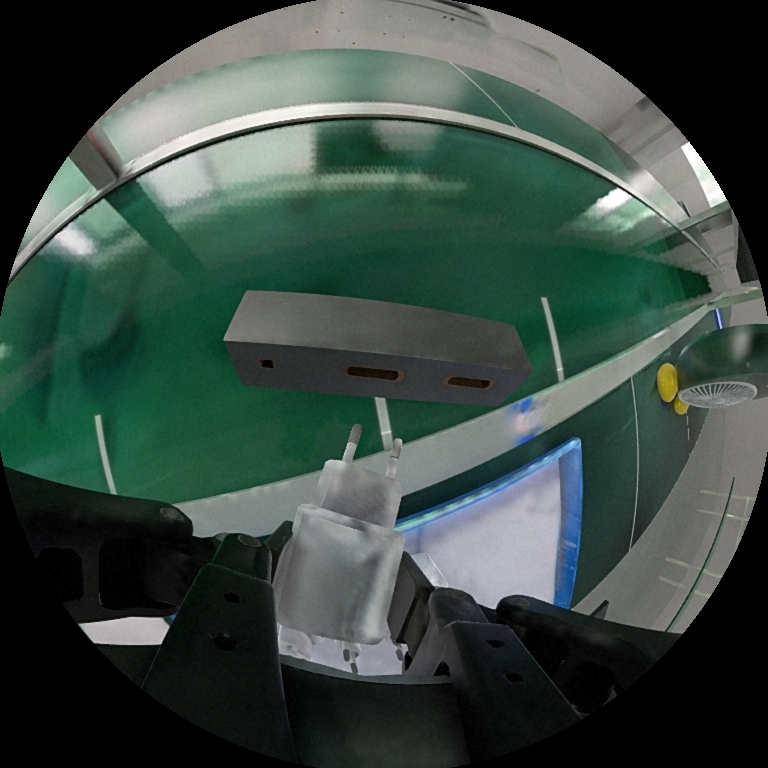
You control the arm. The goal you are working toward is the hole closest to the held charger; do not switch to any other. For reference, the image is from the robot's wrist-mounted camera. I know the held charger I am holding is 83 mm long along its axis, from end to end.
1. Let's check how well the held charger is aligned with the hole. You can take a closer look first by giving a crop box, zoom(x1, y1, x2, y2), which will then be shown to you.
zoom(160, 260, 550, 650)
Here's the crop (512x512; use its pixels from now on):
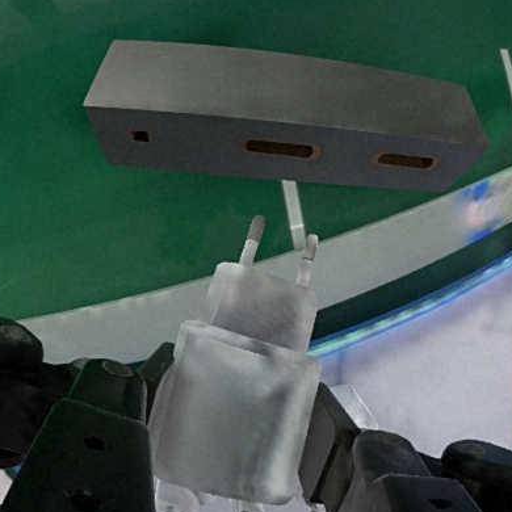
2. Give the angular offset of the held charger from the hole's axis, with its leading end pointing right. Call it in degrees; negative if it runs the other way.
15
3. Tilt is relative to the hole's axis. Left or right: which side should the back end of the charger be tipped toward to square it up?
Right
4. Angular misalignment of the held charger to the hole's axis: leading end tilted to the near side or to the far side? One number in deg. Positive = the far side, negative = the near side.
2
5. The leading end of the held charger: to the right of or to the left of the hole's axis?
Right
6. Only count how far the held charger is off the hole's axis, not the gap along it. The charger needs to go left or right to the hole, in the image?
Left
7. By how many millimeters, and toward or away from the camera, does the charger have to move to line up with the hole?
6.2 mm away from the camera.
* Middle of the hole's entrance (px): (279, 148)
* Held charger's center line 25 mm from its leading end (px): (266, 298)
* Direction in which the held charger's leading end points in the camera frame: [0.24, -0.79, 0.56]
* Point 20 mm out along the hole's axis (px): (279, 194)
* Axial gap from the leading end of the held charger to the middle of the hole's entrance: 34.8 mm
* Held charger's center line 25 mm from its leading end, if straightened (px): (288, 302)
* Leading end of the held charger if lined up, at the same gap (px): (279, 232)
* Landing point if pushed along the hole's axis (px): (286, 138)
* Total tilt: 15°
